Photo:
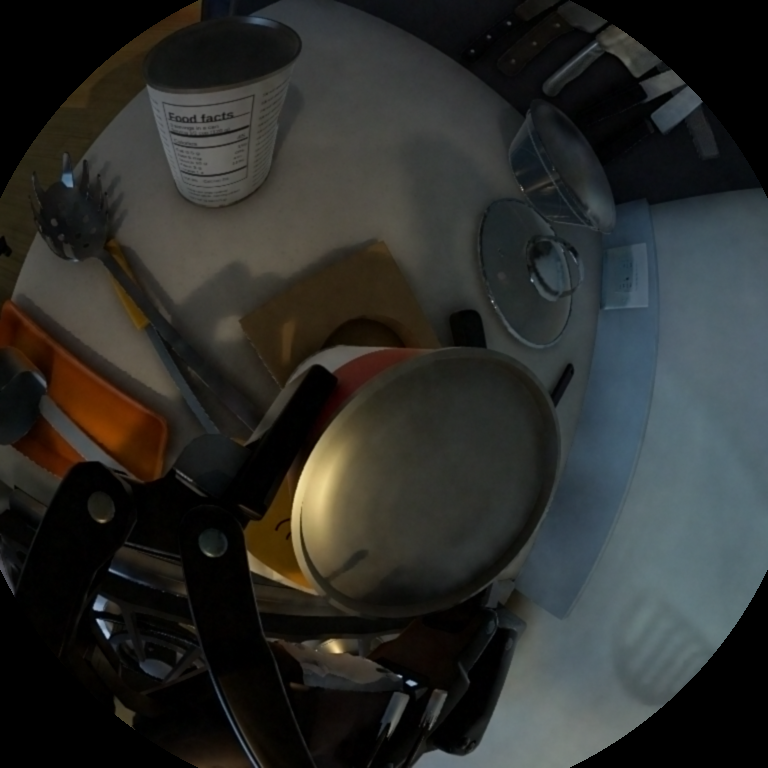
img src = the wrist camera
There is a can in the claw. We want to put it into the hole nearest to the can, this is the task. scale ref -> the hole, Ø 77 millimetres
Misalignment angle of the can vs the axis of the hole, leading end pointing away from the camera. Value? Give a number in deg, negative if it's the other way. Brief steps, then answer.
Leading end at (346, 411)
50 mm back along its center line: (375, 437)
If it were straight, that would be at (383, 431)
The difference has a component of 6.1 px towards the camera
At about 2.15 px/mm, that's 6.1 / 2.15 = 2.8 mm
Its tail end leans asin(2.8 / 50) = 3° that way, so its leading end points away from the camera
Final answer: 3
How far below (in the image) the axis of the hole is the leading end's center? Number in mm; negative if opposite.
25.8
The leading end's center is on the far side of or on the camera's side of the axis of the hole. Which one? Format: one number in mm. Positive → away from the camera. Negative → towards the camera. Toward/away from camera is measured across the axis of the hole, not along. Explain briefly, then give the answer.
Leading end at (346, 411), hole at (375, 375)
Gap along the axis ≈ 11.6 mm
Pushed straight in, it lands at (341, 408)
Its miss has a component of 22.8 px towards the camera
Scale that way ≈ 1.52 px/mm
Offset = 22.8 / 1.52 = 15.0 mm
Final answer: -15.0
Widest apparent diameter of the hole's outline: 121 px
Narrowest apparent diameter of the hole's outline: 111 px
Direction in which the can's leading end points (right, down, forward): [-0.35, -0.13, 0.93]
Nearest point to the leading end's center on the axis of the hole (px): (382, 376)
